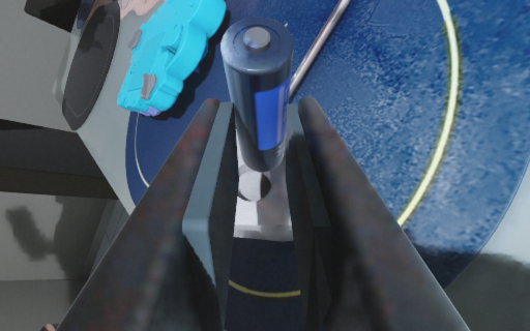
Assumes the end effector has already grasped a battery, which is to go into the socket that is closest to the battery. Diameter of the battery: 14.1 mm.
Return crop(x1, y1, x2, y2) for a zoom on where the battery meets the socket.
crop(130, 20, 340, 230)
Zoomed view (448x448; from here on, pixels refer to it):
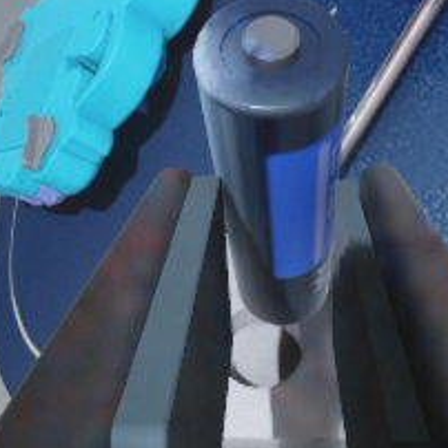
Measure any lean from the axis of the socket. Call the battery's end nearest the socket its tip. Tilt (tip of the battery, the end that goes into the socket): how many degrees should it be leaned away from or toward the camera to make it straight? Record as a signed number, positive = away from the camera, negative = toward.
4°
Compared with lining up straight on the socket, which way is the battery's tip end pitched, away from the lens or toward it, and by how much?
Toward the lens, 4°
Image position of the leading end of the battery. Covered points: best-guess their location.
(283, 285)
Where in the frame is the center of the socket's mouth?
(259, 345)
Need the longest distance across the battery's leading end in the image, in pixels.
91 px
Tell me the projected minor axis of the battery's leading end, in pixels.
81 px
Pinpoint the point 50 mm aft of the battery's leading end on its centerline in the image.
(270, 38)
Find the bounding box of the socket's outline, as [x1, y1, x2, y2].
[216, 305, 302, 387]
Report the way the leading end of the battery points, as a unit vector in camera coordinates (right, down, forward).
[0.02, 0.40, 0.92]
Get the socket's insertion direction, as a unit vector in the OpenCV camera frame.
[0.02, 0.33, 0.94]
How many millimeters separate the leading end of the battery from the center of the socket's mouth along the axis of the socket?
33.0 mm
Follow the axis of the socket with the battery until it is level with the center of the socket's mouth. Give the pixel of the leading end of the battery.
(286, 345)
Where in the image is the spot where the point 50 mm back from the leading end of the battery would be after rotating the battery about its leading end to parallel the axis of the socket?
(269, 71)
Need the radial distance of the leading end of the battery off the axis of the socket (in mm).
5.4 mm
